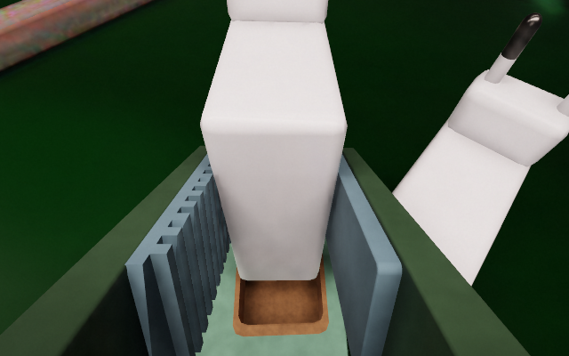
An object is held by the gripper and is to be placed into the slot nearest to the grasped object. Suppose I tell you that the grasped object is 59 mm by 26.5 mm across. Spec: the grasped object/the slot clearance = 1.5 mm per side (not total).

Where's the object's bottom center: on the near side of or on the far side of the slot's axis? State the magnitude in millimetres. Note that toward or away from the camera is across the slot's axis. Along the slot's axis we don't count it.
9.1 mm to the far side
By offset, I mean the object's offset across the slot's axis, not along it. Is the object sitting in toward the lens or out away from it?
out
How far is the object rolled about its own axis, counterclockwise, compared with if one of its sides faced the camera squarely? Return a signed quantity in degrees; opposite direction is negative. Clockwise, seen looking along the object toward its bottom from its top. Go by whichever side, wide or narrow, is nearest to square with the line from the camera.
-1
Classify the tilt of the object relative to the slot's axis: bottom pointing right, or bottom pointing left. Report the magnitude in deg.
1° left
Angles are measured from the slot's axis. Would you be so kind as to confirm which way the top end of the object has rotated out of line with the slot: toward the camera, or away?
Away
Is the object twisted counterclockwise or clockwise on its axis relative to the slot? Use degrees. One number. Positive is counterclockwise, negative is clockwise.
-1
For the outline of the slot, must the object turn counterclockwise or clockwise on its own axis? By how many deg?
1° counterclockwise
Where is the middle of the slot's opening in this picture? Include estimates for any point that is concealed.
(280, 240)
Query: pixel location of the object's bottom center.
(279, 214)
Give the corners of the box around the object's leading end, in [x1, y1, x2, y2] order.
[240, 163, 316, 282]
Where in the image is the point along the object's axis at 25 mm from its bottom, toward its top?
(278, 167)
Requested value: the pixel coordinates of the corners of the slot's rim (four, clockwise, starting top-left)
(246, 176), (312, 175), (324, 322), (237, 325)
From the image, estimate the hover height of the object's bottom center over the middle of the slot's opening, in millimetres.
5.0
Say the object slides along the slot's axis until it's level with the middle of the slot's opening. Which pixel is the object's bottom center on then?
(279, 219)
